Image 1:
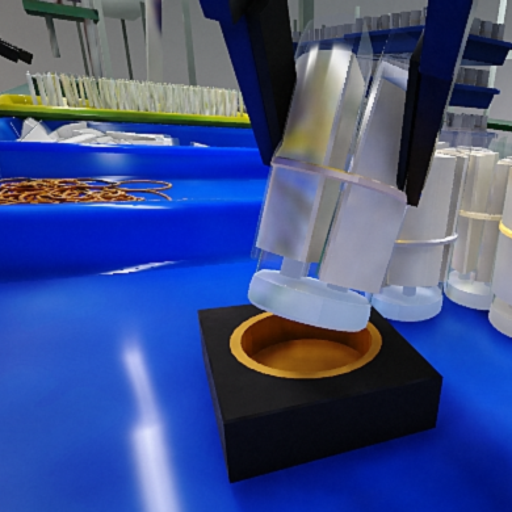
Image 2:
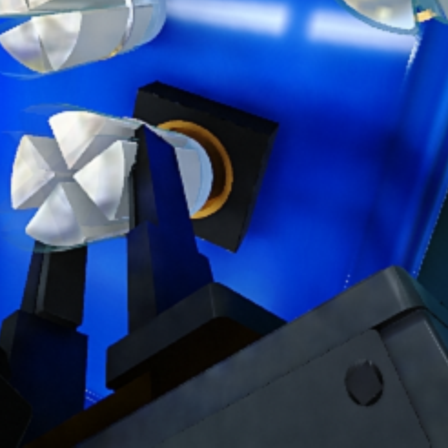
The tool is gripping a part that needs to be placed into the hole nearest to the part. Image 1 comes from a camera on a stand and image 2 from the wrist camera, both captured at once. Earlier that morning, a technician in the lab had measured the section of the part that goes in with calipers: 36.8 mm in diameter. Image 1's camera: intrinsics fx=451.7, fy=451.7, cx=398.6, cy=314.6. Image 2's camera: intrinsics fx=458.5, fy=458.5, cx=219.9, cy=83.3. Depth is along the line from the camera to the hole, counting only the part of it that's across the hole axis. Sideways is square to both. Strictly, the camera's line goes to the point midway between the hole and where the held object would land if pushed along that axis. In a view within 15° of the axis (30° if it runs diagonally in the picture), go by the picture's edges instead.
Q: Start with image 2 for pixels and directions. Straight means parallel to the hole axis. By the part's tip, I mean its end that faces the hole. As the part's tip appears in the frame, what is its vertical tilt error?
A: Tip tilted down
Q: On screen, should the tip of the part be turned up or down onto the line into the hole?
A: up
